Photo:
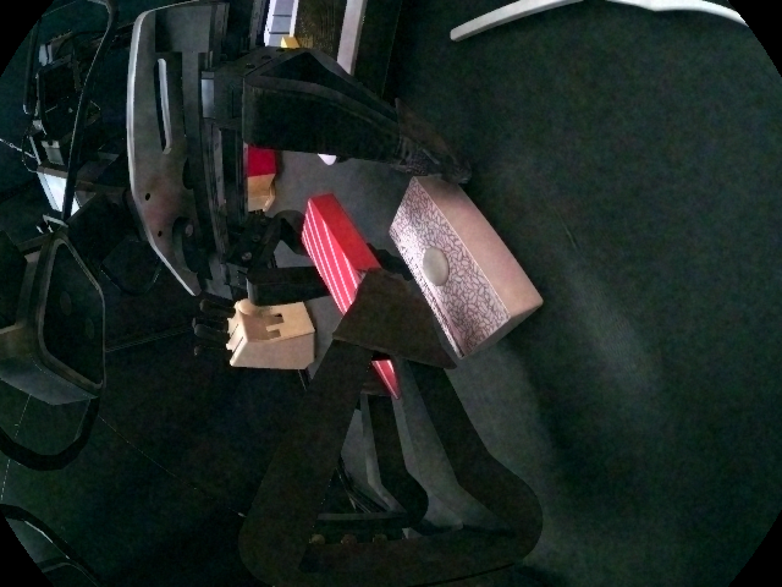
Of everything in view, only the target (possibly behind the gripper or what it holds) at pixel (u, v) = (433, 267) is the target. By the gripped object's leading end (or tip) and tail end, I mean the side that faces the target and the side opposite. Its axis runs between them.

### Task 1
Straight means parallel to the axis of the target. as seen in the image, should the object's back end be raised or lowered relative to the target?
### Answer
it should be raised.
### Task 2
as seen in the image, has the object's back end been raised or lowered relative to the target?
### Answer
it's been lowered.
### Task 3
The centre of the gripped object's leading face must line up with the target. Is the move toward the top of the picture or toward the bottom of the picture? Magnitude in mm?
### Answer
2 mm up
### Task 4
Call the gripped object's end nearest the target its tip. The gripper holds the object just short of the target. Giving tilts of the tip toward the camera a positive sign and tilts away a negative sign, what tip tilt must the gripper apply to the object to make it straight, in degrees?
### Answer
+6°
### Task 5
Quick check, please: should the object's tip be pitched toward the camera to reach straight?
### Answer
Yes
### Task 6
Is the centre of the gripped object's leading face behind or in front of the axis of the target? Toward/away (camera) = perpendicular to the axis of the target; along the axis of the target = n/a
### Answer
behind
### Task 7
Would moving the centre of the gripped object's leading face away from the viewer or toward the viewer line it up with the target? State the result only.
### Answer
toward
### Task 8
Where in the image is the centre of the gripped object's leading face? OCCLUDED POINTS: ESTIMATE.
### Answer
(371, 286)
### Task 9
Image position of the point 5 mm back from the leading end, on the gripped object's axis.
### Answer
(360, 290)
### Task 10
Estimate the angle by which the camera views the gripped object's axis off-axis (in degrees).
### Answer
61
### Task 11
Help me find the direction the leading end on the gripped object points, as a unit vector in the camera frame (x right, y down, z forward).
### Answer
[0.78, -0.32, 0.53]
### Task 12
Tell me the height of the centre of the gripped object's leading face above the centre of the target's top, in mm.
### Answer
26
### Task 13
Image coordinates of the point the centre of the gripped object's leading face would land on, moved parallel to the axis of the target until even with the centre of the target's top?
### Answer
(430, 272)
